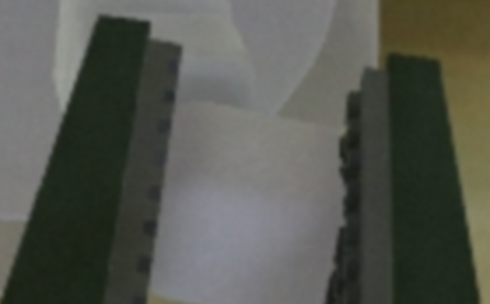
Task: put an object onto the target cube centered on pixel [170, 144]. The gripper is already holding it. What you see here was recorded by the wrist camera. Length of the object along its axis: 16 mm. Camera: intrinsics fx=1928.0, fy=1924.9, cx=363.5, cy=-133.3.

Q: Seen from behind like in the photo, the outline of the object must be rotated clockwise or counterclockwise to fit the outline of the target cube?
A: counterclockwise
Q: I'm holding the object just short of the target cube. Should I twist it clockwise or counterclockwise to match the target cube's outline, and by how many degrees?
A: Counterclockwise, 5 degrees.
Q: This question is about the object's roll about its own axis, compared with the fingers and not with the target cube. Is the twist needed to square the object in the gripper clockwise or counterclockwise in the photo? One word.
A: counterclockwise
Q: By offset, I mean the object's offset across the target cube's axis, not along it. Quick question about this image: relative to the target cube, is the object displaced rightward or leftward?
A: It's displaced rightward.
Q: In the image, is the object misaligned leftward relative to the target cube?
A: No
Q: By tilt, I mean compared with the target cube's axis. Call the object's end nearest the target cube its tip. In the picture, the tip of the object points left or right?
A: right
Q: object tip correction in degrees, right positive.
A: -14
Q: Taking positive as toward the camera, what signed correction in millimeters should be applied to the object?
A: +2.1 mm
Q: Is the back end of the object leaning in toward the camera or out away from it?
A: toward
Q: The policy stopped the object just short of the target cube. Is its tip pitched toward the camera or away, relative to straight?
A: Its tip is pitched away from the camera.
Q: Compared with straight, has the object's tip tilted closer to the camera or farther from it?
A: Farther from the camera.
